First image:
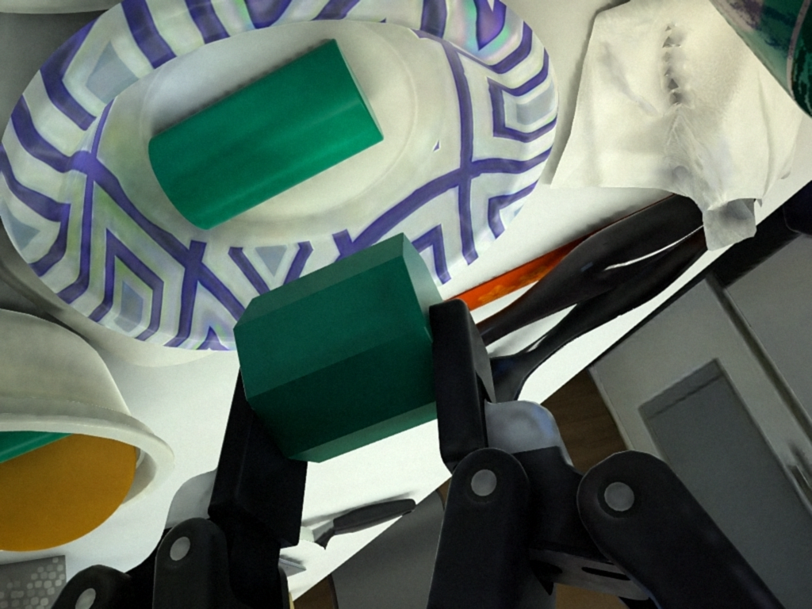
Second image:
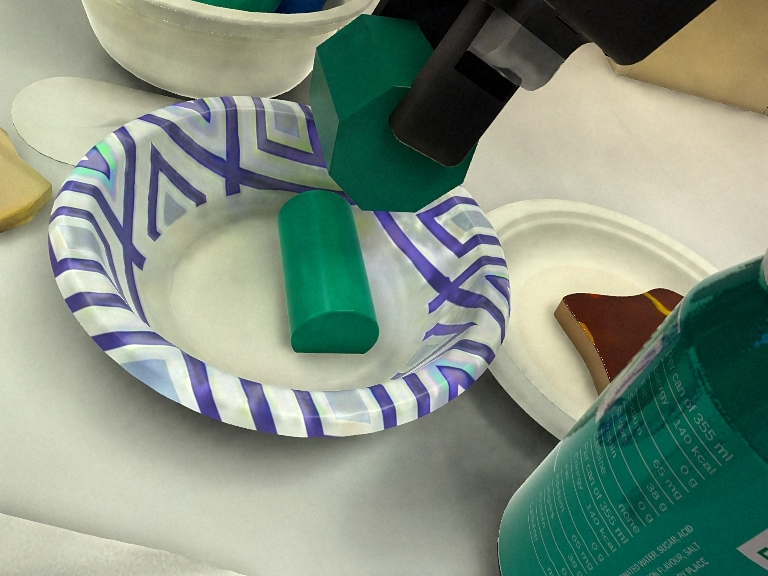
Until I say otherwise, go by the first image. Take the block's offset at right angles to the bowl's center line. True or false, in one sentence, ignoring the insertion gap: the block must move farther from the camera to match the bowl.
True, it must move farther from the camera.

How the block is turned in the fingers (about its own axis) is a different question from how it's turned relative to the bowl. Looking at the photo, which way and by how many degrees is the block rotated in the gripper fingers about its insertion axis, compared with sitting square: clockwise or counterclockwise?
clockwise, 2°

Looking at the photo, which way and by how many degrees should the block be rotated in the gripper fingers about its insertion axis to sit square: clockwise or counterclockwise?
counterclockwise, 2°

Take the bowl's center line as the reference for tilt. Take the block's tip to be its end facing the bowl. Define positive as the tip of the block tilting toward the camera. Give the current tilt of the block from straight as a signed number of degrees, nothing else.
3
